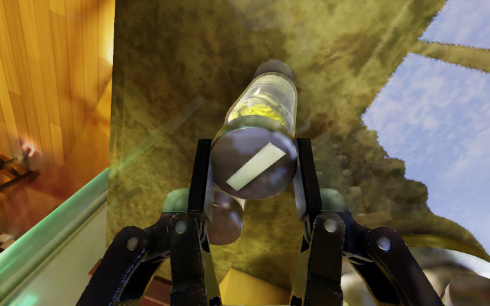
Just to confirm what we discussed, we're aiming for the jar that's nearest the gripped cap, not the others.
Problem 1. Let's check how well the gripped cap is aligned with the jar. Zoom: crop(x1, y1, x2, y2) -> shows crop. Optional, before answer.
crop(190, 50, 330, 190)
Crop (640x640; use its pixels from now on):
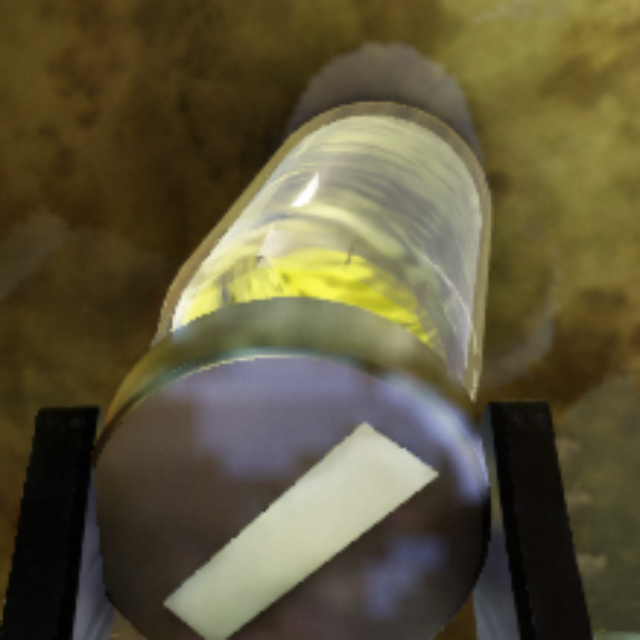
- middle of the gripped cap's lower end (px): [291, 474]
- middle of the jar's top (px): [298, 411]
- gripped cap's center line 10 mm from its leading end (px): [288, 520]
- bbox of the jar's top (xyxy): [141, 255, 463, 544]
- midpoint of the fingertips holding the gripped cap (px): [285, 429]
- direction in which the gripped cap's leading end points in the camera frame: [0.07, -0.51, 0.86]
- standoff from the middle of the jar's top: 5.0 mm
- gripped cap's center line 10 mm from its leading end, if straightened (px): [278, 520]
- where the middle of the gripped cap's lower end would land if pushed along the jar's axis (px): [297, 454]

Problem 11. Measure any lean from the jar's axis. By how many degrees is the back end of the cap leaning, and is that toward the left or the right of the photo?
6°, toward the right.

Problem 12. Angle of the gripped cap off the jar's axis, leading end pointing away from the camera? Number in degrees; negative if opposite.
1

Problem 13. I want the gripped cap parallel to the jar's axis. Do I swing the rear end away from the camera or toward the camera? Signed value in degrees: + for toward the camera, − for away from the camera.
-1

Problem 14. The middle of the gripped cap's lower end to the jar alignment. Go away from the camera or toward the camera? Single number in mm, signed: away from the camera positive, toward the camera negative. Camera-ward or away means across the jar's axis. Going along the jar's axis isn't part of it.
-5.8

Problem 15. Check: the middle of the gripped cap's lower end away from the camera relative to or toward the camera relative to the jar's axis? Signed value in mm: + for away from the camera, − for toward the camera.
5.8
